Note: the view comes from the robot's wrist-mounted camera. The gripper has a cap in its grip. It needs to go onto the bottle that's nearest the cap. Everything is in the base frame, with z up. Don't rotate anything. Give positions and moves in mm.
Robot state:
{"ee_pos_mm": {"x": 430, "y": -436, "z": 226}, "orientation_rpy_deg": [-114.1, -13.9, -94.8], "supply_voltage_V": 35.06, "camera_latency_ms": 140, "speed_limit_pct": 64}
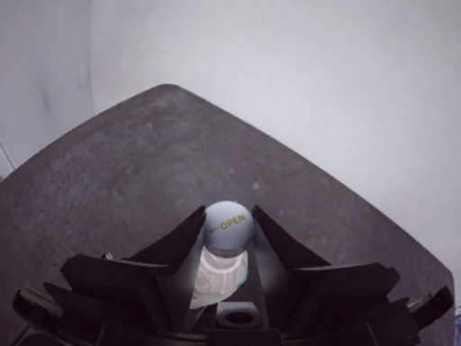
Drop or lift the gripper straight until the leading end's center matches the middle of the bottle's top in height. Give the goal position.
{"x": 430, "y": -436, "z": 215}
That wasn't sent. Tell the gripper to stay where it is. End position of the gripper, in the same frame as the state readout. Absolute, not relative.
{"x": 430, "y": -436, "z": 226}
